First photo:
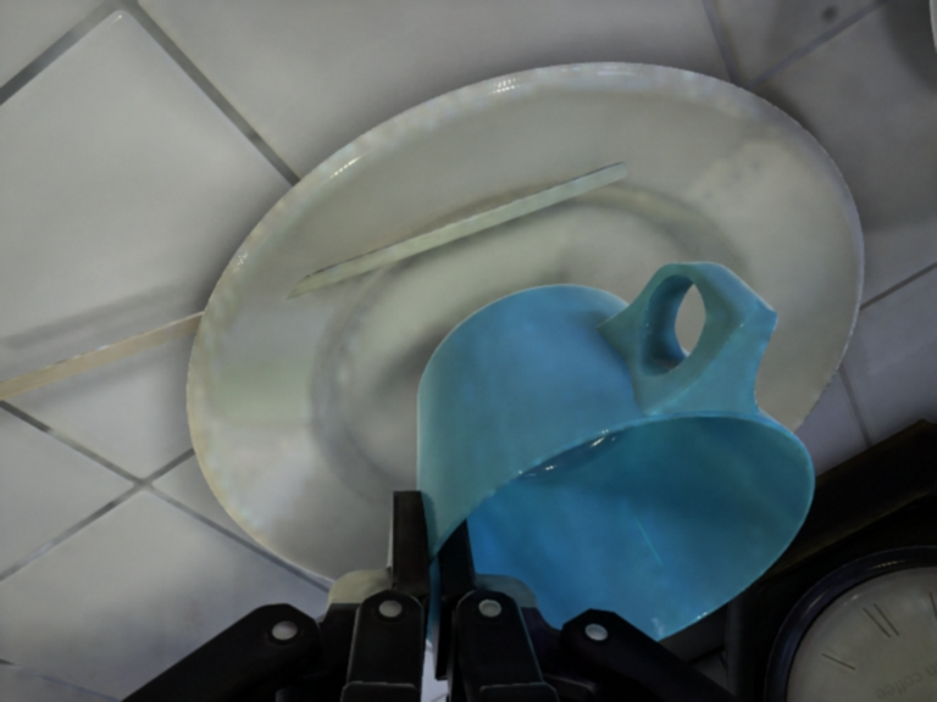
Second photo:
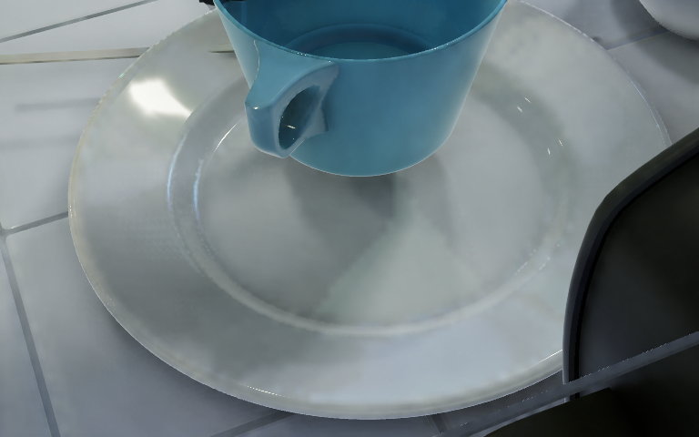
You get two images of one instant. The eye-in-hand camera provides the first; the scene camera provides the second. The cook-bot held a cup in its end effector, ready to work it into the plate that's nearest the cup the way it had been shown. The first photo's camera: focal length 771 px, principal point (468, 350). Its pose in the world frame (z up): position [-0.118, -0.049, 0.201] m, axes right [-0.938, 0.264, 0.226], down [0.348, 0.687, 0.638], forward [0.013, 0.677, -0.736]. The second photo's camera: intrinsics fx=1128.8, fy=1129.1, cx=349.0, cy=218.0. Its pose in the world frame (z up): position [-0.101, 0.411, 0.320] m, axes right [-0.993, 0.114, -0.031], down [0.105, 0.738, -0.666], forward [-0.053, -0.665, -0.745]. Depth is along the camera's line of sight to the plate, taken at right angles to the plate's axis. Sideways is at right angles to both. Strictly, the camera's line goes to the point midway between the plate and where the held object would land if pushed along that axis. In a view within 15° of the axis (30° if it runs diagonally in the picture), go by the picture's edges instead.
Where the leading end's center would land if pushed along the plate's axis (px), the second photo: (359, 118)
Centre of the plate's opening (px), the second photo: (370, 153)
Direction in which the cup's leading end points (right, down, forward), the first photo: [-0.25, -0.64, 0.73]
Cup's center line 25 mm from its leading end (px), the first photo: (562, 439)
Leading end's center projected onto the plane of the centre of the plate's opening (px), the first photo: (529, 367)
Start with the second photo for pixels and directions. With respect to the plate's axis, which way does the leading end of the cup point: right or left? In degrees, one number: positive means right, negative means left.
-1
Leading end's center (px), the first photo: (533, 377)
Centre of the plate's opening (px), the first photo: (546, 405)
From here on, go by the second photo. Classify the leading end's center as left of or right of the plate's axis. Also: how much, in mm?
3 mm left
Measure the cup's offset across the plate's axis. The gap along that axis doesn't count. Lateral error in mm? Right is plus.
-3 mm
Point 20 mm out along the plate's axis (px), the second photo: (369, 111)
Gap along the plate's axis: 5 mm
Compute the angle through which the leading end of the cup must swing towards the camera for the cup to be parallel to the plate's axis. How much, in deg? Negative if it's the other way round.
1
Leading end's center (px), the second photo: (359, 109)
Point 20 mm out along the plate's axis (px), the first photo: (567, 452)
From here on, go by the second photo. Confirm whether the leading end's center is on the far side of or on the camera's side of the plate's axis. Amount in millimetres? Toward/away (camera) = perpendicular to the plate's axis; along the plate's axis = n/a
18 mm to the far side
